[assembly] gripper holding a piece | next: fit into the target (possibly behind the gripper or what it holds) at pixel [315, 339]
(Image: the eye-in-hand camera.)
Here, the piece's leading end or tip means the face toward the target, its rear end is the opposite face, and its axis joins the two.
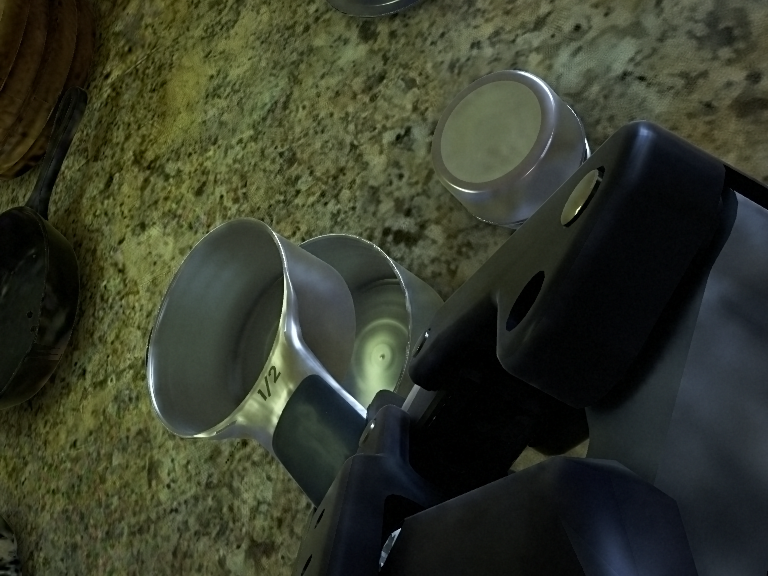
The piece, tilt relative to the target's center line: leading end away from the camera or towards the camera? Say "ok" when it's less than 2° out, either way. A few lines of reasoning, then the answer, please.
If it were straight, the piece would be seen about 44° from end-on
It's seen about 51° from end-on
Its rear end leans 51 - 44 = 7° away from the camera, so its leading end points towards the camera
Answer: Towards

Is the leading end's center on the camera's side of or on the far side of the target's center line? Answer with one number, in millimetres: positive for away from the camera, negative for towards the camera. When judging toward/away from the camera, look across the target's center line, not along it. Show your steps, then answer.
Leading end at (291, 347), target at (315, 339)
Gap along the axis ≈ 16.4 mm
Pushed straight in, it lands at (320, 354)
Its miss has a component of 8.4 px towards the camera
Scale that way ≈ 1.94 px/mm
Offset = 8.4 / 1.94 = 4.3 mm
Answer: -4.3

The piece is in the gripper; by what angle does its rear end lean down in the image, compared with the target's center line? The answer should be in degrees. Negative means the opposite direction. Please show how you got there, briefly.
Leading end at (291, 347)
30 mm back along its center line: (222, 326)
If it were straight, that would be at (227, 332)
The difference has a component of 5.1 px up in the image
At about 3.12 px/mm, that's 5.1 / 3.12 = 1.6 mm
Its rear end leans asin(1.6 / 30) = 3° that way, so its leading end points down in the image
Answer: -3
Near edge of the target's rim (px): (403, 360)
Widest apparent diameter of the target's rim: 218 px
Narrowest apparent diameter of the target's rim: 161 px
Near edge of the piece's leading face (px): (353, 362)
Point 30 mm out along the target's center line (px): (259, 325)
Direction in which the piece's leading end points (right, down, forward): [0.64, 0.30, 0.70]
